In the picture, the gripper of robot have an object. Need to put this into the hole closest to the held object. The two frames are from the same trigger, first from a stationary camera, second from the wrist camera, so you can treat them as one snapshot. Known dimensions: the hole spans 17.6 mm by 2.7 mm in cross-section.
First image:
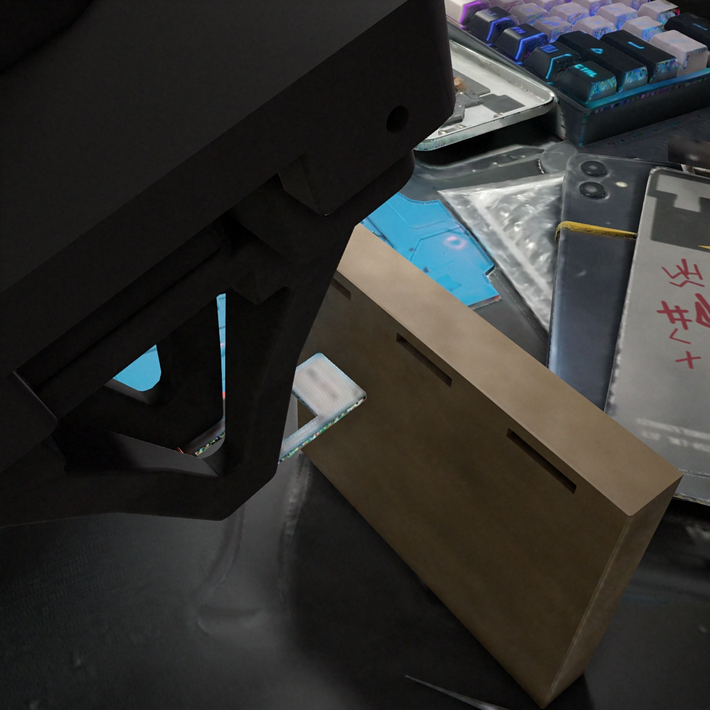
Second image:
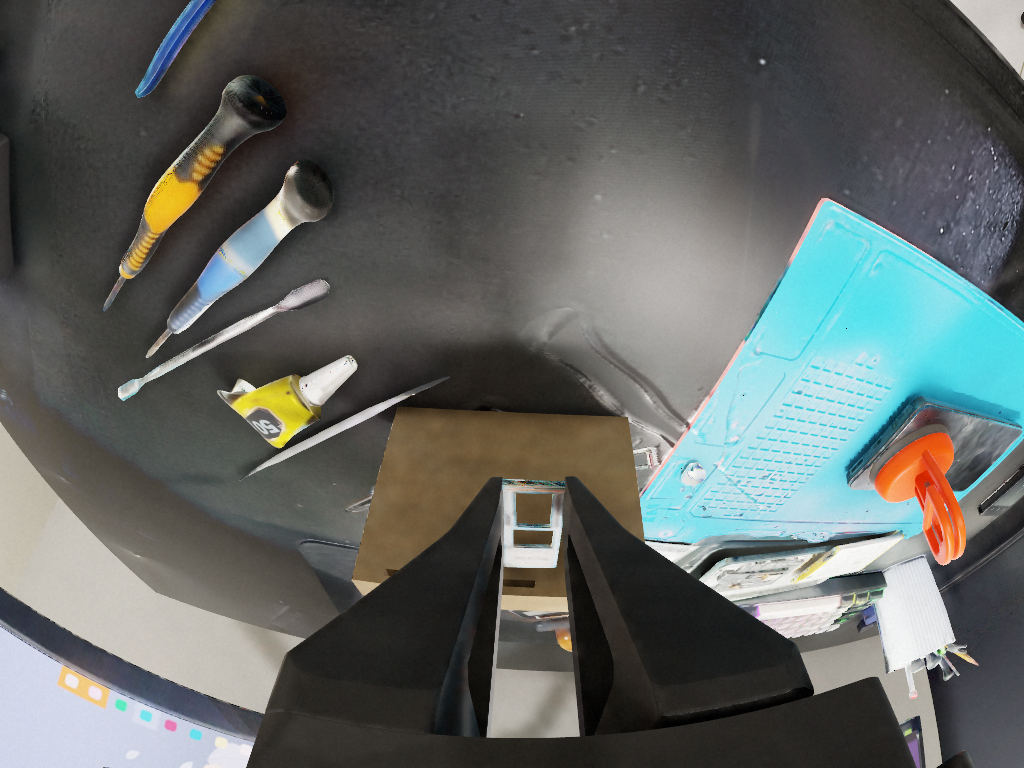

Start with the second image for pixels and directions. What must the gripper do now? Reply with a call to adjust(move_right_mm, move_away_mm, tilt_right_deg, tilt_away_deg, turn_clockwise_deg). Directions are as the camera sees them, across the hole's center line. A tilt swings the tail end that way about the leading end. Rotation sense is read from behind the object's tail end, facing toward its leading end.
adjust(-6.3, 0.6, 0, -10, 1)
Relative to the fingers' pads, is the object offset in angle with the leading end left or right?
left
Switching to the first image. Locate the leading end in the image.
(344, 373)
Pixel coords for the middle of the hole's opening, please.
(423, 359)
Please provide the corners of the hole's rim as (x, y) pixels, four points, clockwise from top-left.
(396, 332), (452, 379), (450, 387), (396, 340)
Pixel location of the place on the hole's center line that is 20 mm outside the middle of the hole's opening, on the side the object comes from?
(349, 401)
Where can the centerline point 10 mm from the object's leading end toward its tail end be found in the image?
(305, 399)
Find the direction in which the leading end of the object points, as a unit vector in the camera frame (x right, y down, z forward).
[0.78, -0.53, 0.33]
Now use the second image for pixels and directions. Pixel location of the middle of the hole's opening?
(508, 583)
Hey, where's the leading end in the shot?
(529, 566)
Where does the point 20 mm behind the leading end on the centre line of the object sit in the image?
(533, 526)
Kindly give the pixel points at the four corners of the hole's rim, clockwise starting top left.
(482, 577), (535, 580), (535, 587), (482, 585)
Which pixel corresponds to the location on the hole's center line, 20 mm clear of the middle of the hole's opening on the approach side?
(509, 558)
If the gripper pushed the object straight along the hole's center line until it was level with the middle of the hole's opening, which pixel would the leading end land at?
(527, 585)
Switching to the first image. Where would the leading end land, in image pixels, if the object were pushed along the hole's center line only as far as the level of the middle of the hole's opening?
(404, 340)
